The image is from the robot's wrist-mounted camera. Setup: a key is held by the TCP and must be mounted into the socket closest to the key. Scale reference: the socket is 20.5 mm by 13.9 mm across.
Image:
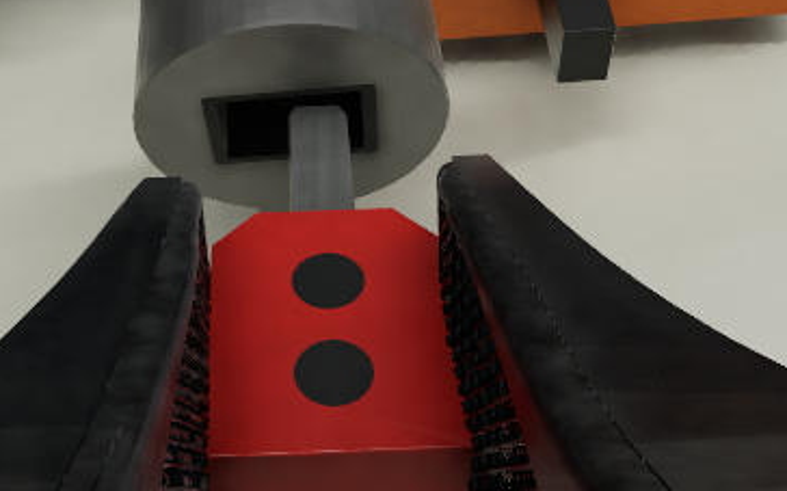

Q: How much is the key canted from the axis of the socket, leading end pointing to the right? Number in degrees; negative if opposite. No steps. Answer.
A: 1
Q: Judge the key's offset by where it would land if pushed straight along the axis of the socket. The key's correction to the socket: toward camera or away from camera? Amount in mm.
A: Away from camera, 6 mm.
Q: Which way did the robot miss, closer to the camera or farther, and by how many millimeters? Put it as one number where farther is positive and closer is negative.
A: -6 mm
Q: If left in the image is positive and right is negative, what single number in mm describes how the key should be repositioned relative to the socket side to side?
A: +4 mm
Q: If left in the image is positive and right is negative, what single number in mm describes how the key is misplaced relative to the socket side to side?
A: -4 mm
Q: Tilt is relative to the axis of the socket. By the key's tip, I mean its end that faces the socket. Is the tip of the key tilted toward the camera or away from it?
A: away
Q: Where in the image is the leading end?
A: (316, 108)
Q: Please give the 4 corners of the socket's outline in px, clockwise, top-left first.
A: (215, 102), (361, 90), (364, 147), (227, 158)
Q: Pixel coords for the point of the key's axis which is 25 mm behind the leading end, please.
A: (324, 239)
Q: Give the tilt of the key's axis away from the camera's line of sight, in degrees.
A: 39
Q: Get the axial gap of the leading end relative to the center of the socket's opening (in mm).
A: 2
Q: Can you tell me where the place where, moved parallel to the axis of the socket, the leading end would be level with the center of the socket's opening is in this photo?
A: (316, 100)
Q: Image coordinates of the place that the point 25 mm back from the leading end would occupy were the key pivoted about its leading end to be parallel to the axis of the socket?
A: (328, 271)
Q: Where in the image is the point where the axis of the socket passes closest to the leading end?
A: (292, 134)
